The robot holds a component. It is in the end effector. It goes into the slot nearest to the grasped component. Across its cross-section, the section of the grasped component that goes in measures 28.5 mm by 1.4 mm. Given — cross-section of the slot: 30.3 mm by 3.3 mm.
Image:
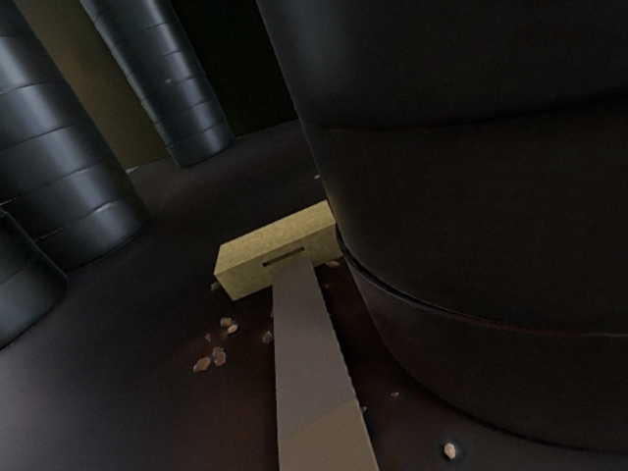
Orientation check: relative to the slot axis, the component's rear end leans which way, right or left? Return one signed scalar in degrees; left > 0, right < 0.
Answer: -1
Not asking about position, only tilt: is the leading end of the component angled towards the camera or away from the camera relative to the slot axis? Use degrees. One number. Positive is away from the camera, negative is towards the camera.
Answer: +7
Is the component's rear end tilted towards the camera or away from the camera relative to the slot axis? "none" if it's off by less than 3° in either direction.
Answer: Towards
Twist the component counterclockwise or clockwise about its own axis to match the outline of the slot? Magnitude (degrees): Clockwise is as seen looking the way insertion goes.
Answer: Clockwise, 8°
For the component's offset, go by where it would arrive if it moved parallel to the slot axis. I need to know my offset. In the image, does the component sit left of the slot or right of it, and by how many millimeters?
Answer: Right of it, 4 mm
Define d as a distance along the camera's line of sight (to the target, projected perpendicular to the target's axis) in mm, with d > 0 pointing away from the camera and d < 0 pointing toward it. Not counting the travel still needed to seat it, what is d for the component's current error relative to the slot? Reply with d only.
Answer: 3
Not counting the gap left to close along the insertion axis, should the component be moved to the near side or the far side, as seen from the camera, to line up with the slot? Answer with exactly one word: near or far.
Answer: near
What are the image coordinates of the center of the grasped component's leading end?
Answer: [290, 265]
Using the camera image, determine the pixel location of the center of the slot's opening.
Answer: [283, 256]
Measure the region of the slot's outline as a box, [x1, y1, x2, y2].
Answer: [261, 246, 305, 267]
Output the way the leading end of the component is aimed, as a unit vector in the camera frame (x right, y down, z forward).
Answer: [-0.15, -0.36, 0.92]
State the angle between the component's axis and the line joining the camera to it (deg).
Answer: 27°
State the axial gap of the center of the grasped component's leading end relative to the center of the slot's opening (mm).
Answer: 6 mm
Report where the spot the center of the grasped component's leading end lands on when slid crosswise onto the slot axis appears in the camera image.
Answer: [283, 261]
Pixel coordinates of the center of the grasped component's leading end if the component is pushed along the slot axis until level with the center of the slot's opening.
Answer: [289, 260]
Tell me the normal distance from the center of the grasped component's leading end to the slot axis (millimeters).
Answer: 5 mm
